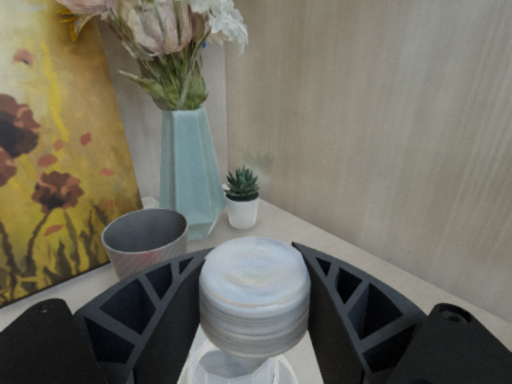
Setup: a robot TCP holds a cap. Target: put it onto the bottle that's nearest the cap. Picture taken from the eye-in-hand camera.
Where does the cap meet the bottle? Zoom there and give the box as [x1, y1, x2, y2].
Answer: [160, 144, 400, 384]
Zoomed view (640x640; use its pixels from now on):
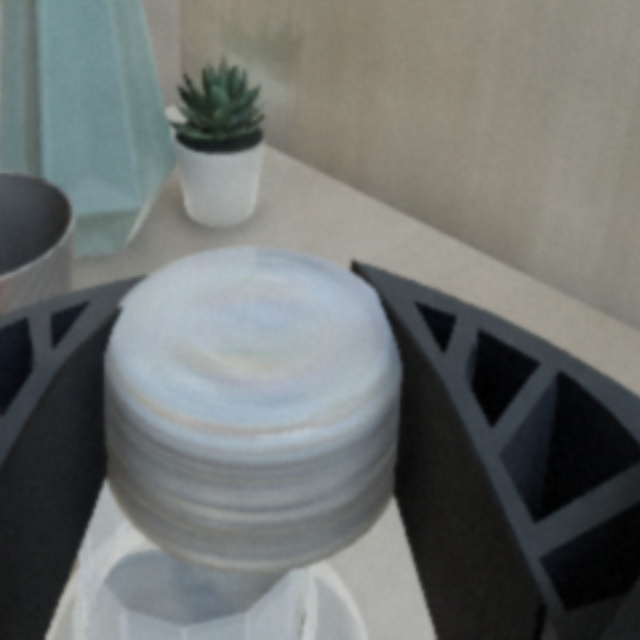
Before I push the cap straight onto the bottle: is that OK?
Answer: Not yet. Move the cap 8 mm left and 1 mm to the far side. Then guide it straight on.
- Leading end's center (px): [252, 442]
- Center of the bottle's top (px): [194, 517]
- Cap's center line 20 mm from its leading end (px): [254, 327]
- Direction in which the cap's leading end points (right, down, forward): [-0.01, 0.91, 0.42]
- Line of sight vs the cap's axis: 43.6°
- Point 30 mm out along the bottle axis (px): [189, 364]
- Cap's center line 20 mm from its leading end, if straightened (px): [254, 330]
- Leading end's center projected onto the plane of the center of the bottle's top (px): [251, 522]
